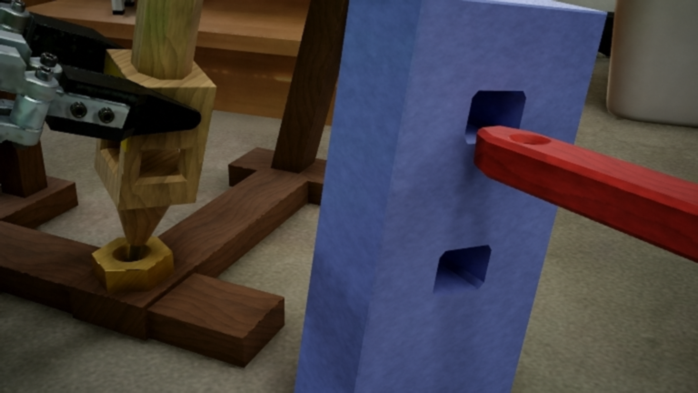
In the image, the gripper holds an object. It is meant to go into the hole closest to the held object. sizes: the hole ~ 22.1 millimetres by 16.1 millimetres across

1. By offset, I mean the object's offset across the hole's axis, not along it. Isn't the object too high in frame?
No
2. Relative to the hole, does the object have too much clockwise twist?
No.
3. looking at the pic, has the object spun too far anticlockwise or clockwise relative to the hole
anticlockwise
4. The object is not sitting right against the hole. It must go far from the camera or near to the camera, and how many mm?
Far from the camera, by 2.7 mm.
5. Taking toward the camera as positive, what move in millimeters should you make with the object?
-2.7 mm
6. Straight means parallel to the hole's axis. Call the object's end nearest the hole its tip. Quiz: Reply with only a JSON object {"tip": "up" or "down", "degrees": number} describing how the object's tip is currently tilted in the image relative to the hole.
{"tip": "down", "degrees": 3.3}
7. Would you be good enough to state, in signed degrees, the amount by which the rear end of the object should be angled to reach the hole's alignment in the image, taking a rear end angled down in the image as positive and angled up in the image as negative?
+3.3°
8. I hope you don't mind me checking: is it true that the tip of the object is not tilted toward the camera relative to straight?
Yes
